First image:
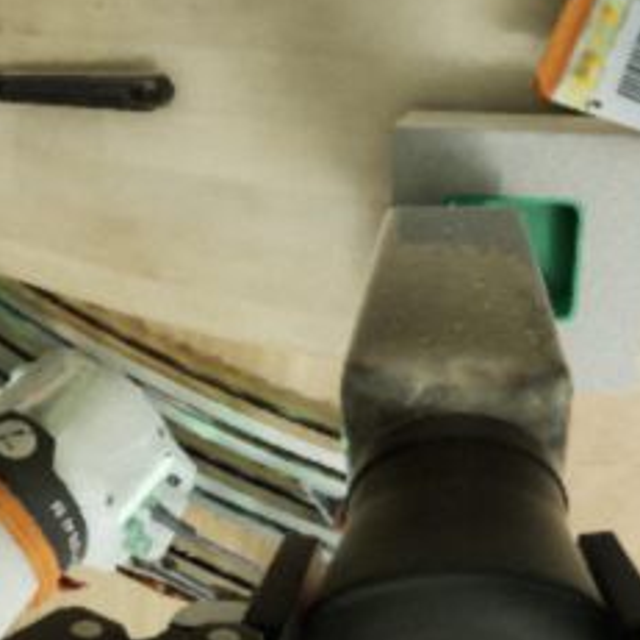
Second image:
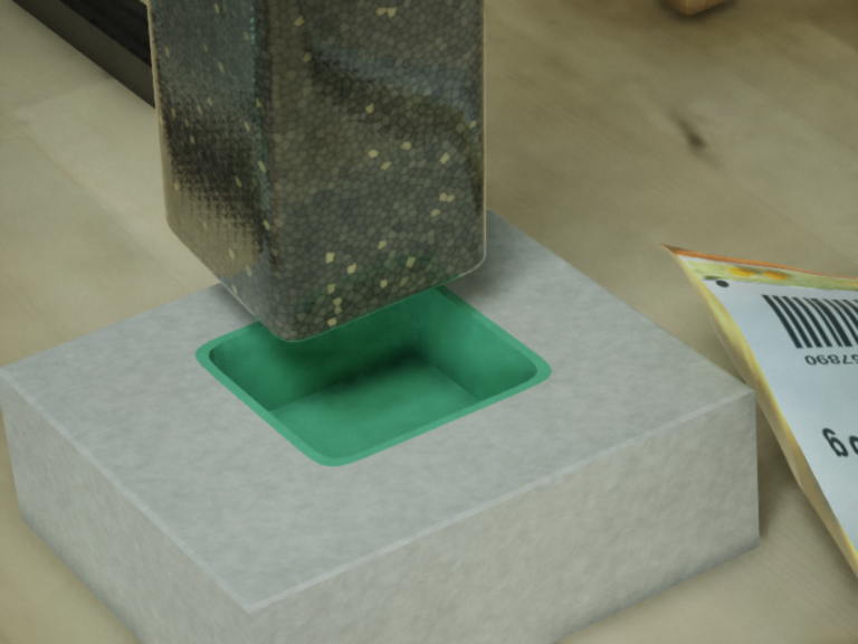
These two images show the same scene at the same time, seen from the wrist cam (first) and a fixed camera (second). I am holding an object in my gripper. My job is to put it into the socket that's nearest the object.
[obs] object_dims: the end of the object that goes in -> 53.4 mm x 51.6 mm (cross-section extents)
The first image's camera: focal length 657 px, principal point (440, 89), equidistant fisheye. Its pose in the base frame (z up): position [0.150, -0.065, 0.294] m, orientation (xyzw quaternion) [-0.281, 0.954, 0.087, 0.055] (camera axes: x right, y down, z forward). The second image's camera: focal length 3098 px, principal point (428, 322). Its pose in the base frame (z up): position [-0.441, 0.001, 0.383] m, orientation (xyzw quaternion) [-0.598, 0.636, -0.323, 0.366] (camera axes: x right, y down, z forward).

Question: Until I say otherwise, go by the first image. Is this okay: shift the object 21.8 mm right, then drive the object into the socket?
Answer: Not yet. Tilt the object's back end 8° left, pivoting on its leading end. Then make that move, and slide it straight in.
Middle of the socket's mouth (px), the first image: (510, 261)
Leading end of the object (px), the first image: (453, 266)
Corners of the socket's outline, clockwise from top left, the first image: (446, 198), (580, 203), (571, 319), (445, 312)
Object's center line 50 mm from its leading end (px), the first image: (454, 328)
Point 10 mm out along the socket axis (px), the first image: (509, 270)
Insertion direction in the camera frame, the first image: [0.15, -0.13, 0.98]
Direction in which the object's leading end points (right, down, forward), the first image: [0.02, -0.15, 0.99]
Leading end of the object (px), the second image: (324, 246)
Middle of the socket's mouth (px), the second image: (370, 362)
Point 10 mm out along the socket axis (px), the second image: (366, 321)
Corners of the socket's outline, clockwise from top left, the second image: (197, 351), (407, 268), (548, 372), (330, 465)
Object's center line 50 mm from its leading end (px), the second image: (315, 47)
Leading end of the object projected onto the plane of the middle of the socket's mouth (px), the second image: (332, 314)
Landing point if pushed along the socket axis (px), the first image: (459, 250)
